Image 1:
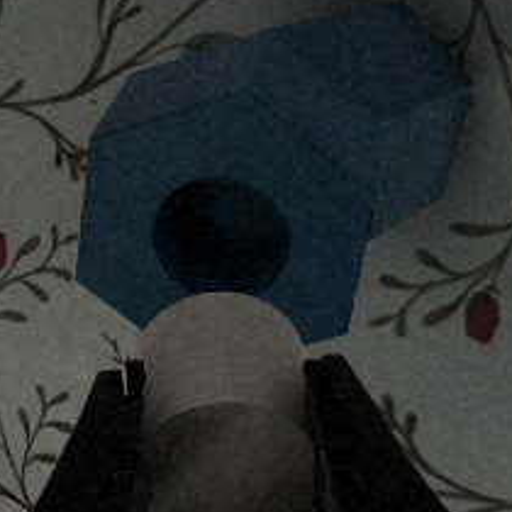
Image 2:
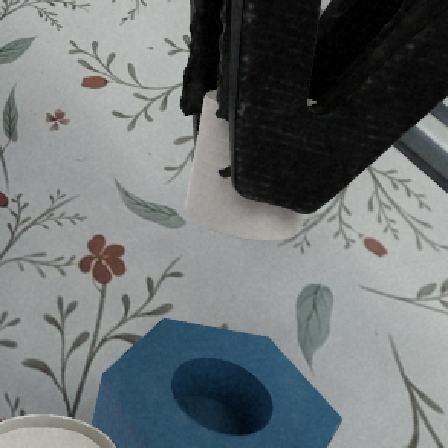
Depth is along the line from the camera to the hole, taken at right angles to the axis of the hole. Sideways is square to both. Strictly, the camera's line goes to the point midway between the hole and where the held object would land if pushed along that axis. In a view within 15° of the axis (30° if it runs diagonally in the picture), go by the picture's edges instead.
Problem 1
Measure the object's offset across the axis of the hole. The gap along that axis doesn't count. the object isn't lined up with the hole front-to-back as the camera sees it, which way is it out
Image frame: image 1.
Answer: forward, toward the camera
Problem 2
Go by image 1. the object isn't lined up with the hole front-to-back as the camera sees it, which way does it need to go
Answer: back, away from the camera
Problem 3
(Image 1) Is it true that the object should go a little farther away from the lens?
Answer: Yes
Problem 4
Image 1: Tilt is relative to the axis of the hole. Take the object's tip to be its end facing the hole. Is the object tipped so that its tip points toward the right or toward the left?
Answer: Its tip points toward the left.
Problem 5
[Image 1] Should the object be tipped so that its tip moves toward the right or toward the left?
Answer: Its tip should move toward the right.
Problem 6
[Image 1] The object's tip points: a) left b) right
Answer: a
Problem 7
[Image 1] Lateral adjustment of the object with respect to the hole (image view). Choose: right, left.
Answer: Left
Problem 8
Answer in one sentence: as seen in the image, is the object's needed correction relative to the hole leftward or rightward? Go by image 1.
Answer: Its needed correction is leftward.
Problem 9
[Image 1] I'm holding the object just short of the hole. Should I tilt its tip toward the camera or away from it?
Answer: Toward the camera.
